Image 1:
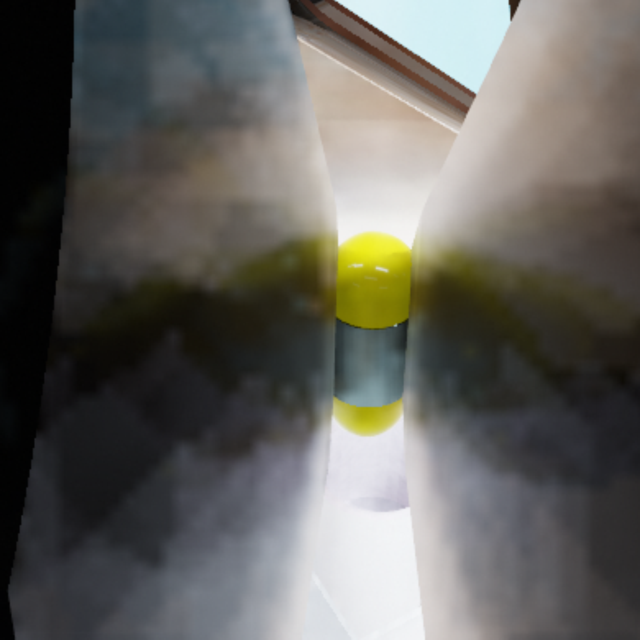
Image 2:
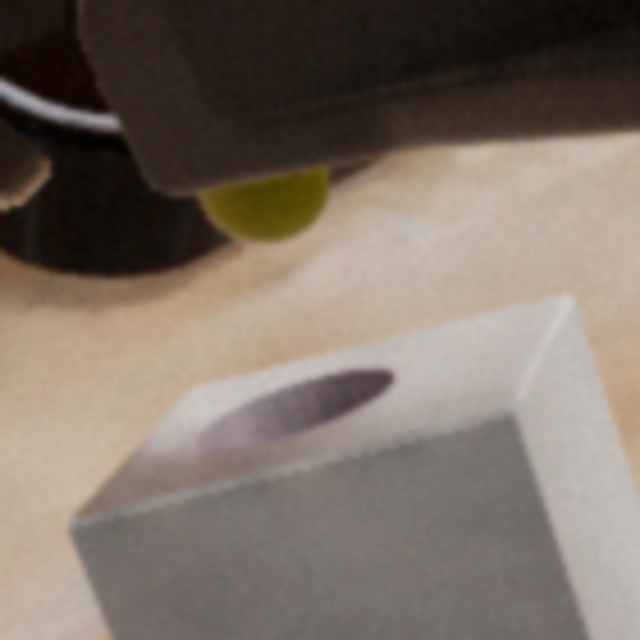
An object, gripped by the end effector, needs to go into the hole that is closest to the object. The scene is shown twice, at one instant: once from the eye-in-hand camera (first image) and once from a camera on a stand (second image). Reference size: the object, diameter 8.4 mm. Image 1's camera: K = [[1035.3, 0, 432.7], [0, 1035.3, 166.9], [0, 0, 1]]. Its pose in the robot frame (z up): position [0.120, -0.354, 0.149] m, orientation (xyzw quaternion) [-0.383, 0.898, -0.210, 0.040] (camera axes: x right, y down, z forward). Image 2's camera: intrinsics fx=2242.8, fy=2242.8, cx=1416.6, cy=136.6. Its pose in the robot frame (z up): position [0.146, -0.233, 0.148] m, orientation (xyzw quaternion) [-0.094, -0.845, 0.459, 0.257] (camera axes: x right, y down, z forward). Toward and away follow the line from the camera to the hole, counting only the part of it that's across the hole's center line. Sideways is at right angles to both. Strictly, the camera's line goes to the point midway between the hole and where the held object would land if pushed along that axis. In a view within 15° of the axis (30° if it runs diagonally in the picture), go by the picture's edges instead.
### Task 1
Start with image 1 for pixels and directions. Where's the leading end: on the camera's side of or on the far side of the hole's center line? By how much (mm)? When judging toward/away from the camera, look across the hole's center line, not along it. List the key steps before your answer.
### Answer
Image 1: leading end at [365, 424], hole at [379, 463]
Image 2: leading end at [286, 239], hole at [297, 407]
Let g be the gap along the axis, d the offset away from image 1's camera, and s the offset to the right in image 1
s ≈ -1.7 mm
In image 1 it looks 3.4 mm out along the axis: 0.67 g + 0.74 d + 0.01 s = 3.4
In image 2 it looks 10.9 mm out along the axis: 0.97 g + 0.21 d + 0.15 s = 10.9
Solving: g = 13.1 mm, d = -7.2 mm
So: camera's side, 7.2 mm
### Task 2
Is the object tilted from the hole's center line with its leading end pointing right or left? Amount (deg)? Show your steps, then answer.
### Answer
Leading end at [365, 424]
20 mm back along its center line: [374, 256]
If it were straight, that would be at [379, 257]
The difference has a component of 5.2 px left
At about 11.65 px/mm, that's 5.2 / 11.65 = 0.4 mm
Its tail end leans asin(0.4 / 20) = 1° that way, so its leading end points right
So: right, 1°
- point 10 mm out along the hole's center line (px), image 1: [385, 395]
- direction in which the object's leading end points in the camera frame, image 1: [-0.07, 0.85, 0.52]
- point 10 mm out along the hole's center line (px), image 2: [249, 277]
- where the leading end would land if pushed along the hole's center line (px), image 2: [350, 416]
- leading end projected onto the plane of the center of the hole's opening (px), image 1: [358, 516]
